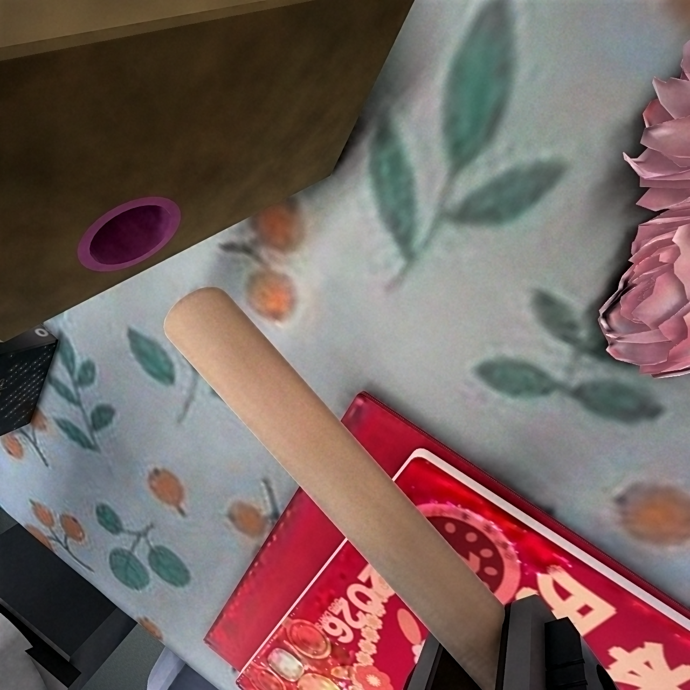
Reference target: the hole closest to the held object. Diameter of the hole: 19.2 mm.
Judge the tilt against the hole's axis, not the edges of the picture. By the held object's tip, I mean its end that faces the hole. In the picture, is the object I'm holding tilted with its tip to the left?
Yes

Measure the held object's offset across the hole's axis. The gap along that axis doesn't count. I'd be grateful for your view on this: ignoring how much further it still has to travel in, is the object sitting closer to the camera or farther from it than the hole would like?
closer
